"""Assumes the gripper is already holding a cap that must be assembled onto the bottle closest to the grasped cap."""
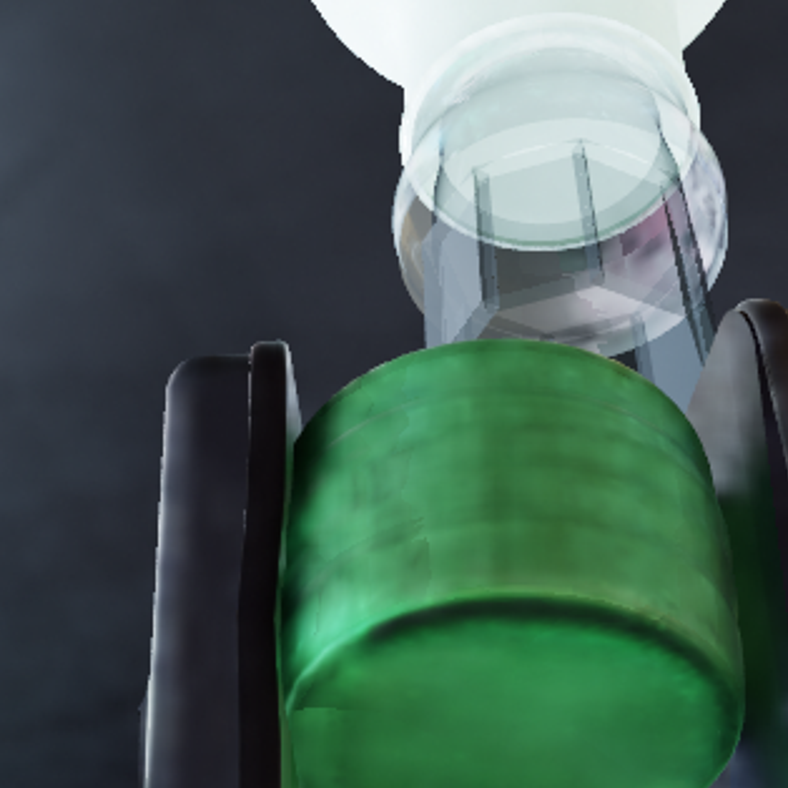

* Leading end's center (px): (492, 488)
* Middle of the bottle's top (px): (578, 383)
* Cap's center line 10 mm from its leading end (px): (501, 624)
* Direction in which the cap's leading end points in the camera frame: [0.00, -0.66, 0.75]
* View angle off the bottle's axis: 46.7 degrees
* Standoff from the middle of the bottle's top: 17 mm
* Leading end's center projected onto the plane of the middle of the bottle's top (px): (478, 294)
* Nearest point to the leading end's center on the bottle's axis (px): (602, 577)
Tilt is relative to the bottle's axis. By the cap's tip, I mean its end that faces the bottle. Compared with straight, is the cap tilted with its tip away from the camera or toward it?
It's tilted with its tip away from the camera.
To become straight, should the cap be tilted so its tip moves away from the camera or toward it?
It should be tilted so its tip moves toward the camera.
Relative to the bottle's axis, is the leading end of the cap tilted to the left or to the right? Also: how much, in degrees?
0.0 degrees
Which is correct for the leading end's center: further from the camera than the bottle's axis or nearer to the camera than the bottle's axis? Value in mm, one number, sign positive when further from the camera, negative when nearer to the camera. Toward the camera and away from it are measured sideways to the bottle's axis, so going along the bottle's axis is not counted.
-9
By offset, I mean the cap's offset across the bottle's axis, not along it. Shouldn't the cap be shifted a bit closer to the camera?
No
